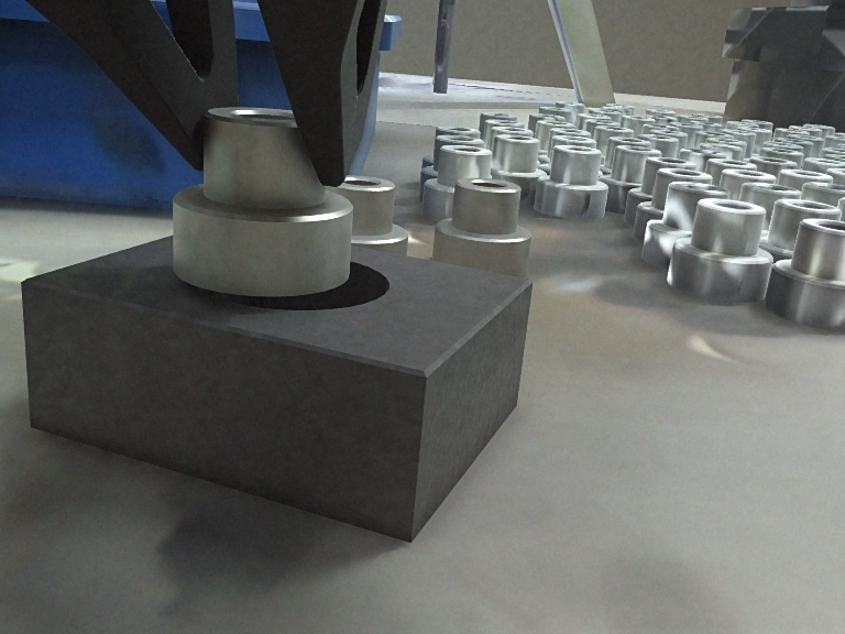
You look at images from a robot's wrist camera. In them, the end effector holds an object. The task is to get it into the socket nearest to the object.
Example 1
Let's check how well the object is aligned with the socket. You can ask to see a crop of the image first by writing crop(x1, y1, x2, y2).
crop(30, 20, 480, 470)
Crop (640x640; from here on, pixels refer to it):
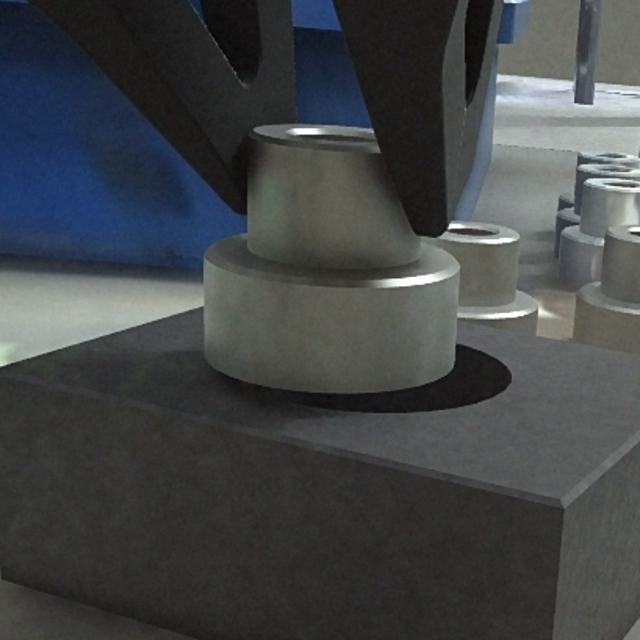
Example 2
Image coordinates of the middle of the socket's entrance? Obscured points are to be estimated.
(373,367)
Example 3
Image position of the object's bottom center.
(331,355)
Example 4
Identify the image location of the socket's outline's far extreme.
(372,331)
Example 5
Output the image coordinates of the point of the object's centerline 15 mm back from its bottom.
(335,231)
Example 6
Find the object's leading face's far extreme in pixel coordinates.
(334,324)
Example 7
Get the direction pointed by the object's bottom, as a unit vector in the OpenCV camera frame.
[-0.08, 0.94, 0.32]
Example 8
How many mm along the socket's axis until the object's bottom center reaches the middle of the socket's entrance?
2.0 mm
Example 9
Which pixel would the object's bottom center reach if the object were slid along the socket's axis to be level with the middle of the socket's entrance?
(331,371)
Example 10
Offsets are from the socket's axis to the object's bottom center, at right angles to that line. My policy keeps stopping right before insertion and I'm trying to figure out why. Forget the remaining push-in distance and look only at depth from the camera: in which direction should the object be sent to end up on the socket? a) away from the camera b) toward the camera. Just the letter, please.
a
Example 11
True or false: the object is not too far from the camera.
True
